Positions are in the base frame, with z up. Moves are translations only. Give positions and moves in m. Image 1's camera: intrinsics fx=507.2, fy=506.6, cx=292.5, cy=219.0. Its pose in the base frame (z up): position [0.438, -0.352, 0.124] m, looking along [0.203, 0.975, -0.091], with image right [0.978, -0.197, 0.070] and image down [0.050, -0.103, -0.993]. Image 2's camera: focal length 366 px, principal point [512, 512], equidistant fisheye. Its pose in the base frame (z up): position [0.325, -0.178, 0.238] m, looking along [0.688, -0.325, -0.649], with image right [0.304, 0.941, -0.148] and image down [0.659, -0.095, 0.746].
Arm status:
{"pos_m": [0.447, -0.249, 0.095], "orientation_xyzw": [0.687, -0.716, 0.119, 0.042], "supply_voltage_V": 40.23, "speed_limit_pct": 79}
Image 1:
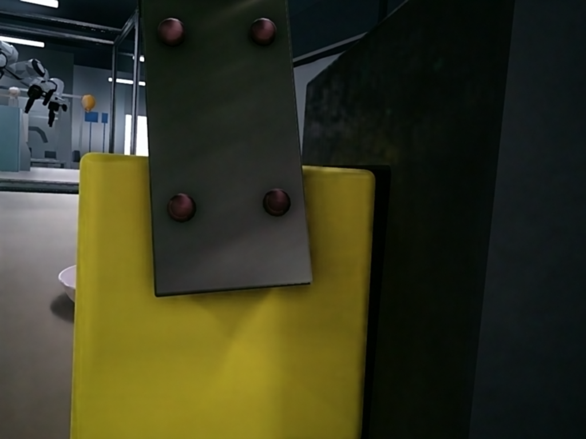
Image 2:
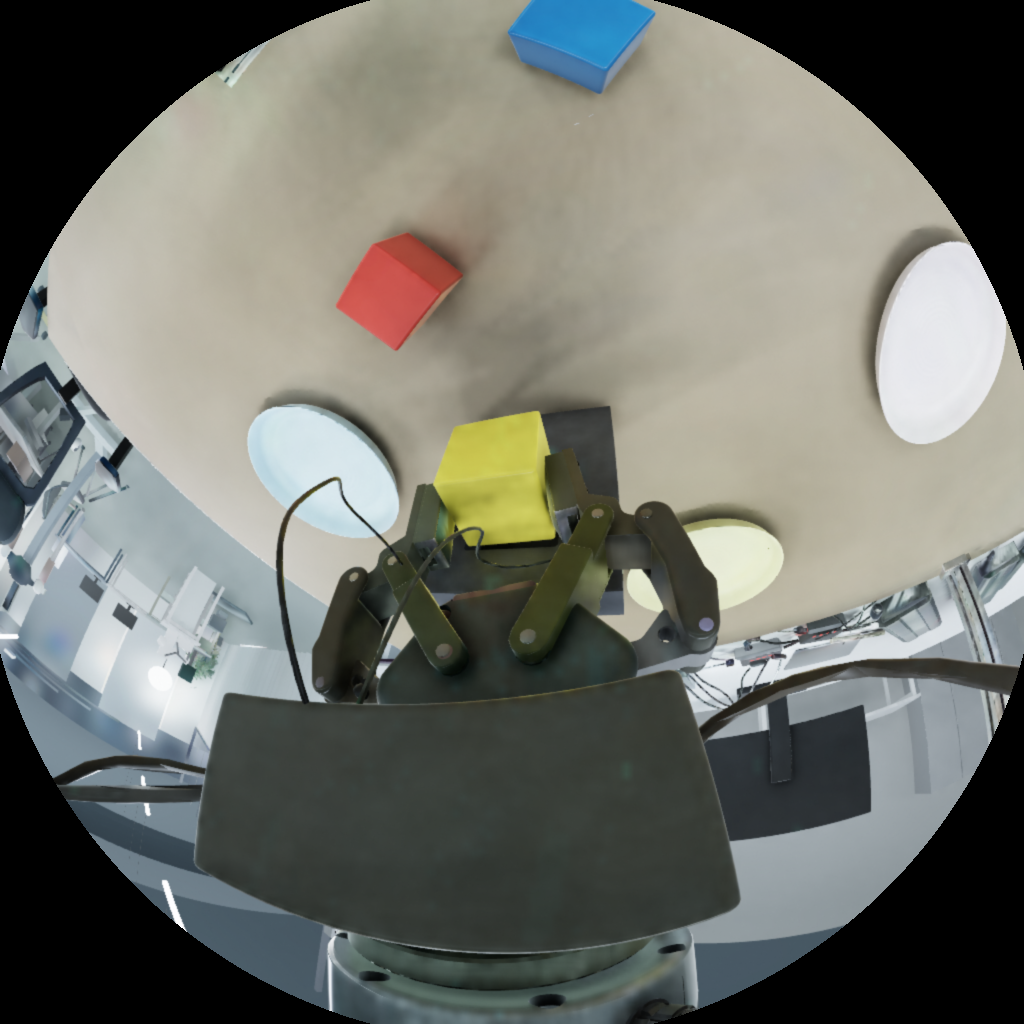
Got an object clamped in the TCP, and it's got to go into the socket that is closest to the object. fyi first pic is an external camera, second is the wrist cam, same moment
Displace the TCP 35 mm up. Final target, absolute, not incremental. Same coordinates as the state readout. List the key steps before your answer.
Now at [0.447, -0.249, 0.095]
Move by [0.000, 0.000, 0.035]
x: 0.447 + 0.000 = 0.447
y: -0.249 + 0.000 = -0.249
z: 0.095 + 0.035 = 0.130
=> [0.447, -0.249, 0.130]

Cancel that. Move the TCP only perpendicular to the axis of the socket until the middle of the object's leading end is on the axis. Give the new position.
[0.447, -0.248, 0.095]

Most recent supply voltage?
40.23 V
